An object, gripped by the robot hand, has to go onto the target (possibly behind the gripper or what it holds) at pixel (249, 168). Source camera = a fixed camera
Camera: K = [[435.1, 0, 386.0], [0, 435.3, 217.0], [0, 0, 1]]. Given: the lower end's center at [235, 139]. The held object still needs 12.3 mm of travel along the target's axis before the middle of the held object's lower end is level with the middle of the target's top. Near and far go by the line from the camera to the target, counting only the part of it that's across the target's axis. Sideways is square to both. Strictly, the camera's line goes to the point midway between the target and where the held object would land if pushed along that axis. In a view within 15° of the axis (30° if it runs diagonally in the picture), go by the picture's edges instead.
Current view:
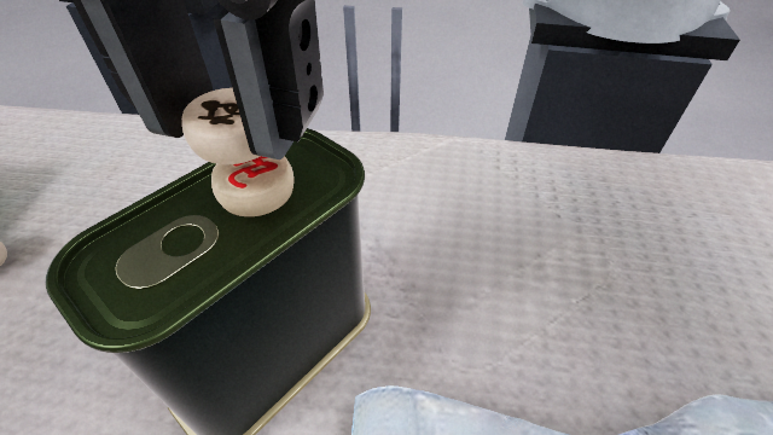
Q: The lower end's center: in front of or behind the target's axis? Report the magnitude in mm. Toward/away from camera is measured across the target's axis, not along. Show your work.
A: Lower end at [235, 139], target at [249, 168]
Gap along the axis ≈ 12.3 mm
Pushed straight on, it lands at [246, 172]
Its miss has a component of 3.2 px toward the viewer
Scale that way ≈ 2.1 px/mm
Offset = 3.2 / 2.1 = 1.5 mm
=> In front, 1.5 mm
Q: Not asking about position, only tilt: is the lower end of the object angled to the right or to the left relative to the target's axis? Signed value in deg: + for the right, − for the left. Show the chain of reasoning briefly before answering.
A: Lower end at [235, 139]
10 mm back along its center line: [227, 109]
If it were straight, that would be at [226, 109]
The difference has a component of 1.2 px to the right
At about 3.92 px/mm, that's 1.2 / 3.92 = 0.3 mm
Its top leans asin(0.3 / 10) = 2° that way, so its lower end points to the left
=> -2
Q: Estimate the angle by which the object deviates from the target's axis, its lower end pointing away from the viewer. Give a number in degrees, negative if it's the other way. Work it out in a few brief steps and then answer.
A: If it were straight, the object would be seen about 55° from end-on
It's seen about 55° from end-on
Its top leans 55 - 55 = 0°
=> 0
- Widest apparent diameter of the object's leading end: 87 px
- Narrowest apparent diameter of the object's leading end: 50 px
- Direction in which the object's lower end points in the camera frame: [-0.03, 0.68, 0.73]
